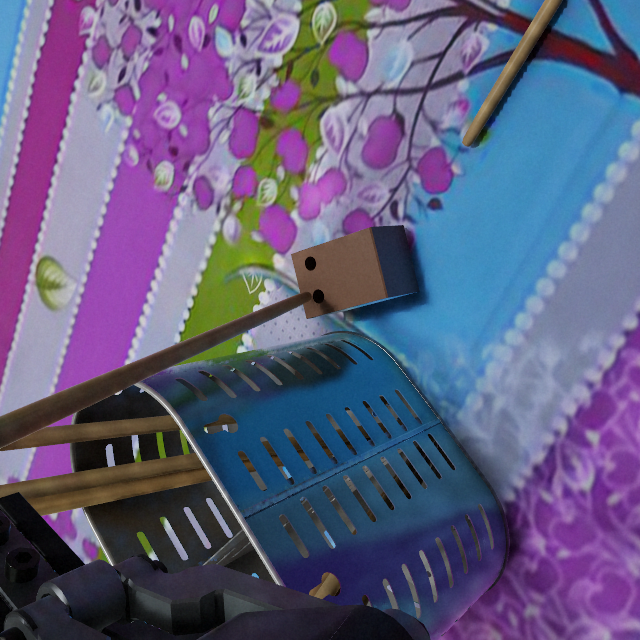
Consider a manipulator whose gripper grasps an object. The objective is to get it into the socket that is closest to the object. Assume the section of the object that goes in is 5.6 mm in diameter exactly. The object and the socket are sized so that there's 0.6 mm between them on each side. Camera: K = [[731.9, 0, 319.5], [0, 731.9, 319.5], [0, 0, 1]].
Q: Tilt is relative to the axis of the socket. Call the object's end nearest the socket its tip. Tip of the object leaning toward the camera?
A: No

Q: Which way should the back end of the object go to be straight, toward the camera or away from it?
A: Away from the camera, by 11°.

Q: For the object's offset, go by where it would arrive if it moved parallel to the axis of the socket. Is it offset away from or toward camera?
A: Away

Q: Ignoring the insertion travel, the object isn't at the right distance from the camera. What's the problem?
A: It's too far from the camera.

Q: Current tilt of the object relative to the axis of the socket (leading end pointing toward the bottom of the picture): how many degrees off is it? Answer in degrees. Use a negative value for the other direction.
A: -7

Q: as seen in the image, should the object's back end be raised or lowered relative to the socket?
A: it should be raised.
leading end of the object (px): [308, 295]
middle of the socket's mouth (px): [318, 296]
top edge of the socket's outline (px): [317, 289]
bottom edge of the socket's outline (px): [319, 303]
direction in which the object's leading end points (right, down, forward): [0.41, -0.22, 0.89]
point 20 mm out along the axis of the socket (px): [291, 301]

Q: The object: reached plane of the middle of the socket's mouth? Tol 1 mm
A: no
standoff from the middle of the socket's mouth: 3.7 mm
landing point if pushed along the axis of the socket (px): [313, 294]
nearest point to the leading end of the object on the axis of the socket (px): [313, 297]
